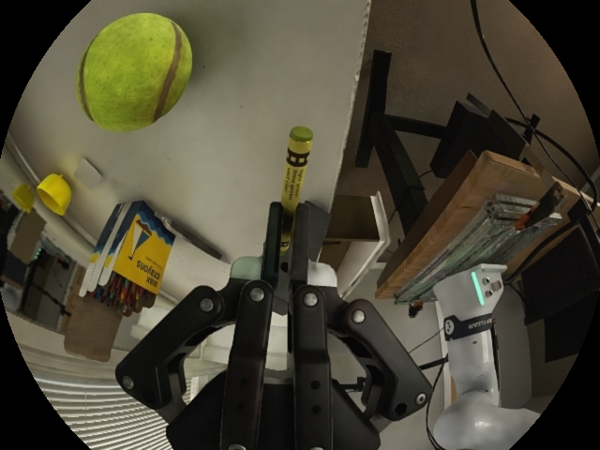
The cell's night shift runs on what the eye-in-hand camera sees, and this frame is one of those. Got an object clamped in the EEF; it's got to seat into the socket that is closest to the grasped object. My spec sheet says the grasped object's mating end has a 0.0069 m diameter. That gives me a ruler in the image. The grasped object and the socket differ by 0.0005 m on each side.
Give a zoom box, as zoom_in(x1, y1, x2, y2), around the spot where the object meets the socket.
zoom_in(240, 200, 340, 300)
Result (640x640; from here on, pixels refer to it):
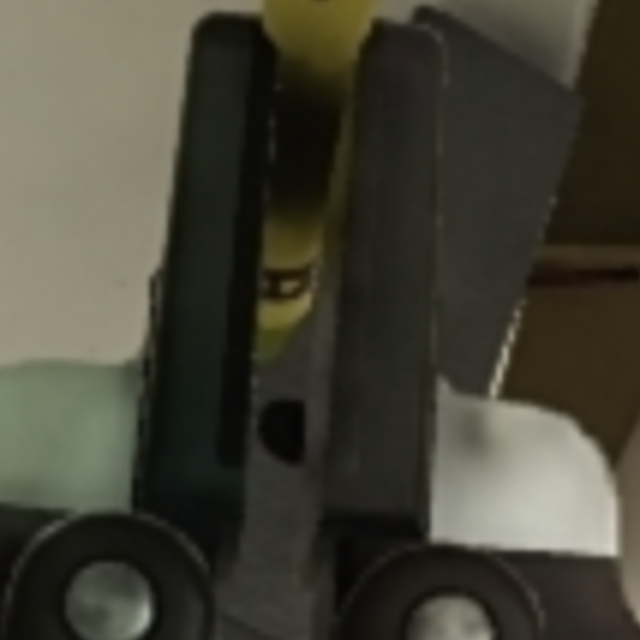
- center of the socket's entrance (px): (291, 431)
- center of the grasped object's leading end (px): (262, 351)
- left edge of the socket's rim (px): (257, 425)
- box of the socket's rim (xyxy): [257, 398, 324, 464]
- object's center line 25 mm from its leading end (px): (281, 231)
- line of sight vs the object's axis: 26°
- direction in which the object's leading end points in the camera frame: [-0.14, 0.55, 0.82]
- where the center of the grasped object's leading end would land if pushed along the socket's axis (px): (236, 380)
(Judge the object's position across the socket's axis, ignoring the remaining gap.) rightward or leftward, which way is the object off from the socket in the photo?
leftward
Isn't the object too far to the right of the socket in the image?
No
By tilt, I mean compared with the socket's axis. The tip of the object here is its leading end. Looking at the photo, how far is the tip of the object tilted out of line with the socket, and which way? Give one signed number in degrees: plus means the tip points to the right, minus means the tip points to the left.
16°
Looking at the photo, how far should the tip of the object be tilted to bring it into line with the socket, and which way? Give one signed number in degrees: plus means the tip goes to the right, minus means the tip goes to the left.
-16°
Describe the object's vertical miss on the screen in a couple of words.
Too far up
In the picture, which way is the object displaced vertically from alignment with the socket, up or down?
Up
